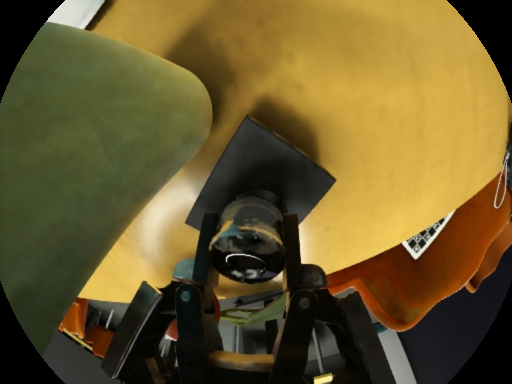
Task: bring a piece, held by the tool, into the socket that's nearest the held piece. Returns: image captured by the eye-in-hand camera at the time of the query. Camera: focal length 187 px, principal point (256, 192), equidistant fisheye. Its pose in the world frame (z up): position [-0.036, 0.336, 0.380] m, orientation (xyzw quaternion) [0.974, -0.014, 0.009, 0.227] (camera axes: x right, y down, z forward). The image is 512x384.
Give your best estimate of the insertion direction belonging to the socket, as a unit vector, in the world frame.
[0.00, 0.00, -1.00]

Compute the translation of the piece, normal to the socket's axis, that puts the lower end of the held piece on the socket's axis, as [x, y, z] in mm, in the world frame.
[3.8, -0.1, 0.0]

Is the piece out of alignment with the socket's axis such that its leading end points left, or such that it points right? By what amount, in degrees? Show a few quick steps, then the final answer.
Leading end at (252, 221)
30 mm back along its center line: (248, 257)
If it were straight, that would be at (252, 257)
The difference has a component of 4.4 px left
At about 2.1 px/mm, that's 4.4 / 2.1 = 2.1 mm
Its tail end leans asin(2.1 / 30) = 4° that way, so its leading end points right
Answer: Right, 4°

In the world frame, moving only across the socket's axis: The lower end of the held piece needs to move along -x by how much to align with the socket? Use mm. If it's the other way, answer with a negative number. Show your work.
Move right ≈ 3.8 mm, along [1.00, 0.00, 0.00]
Move to the far side ≈ 0.1 mm, along [0.00, -1.00, 0.00]
x: 3.8 × 1.0 + 0.1 × 0.0 = 3.8 mm
Answer: -3.8

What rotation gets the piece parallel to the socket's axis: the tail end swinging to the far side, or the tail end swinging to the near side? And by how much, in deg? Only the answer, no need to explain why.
0°

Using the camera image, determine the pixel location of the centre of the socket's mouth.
(258, 217)

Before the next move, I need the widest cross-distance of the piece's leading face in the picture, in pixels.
59 px

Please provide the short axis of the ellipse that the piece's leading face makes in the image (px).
48 px

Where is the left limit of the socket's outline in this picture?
(228, 218)

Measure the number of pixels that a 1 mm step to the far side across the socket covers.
1.3

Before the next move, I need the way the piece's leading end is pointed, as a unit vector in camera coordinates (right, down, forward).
[0.05, -0.44, 0.90]

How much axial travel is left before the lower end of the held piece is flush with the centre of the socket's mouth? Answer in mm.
4.8 mm

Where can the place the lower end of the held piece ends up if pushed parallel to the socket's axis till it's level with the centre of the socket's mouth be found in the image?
(252, 217)
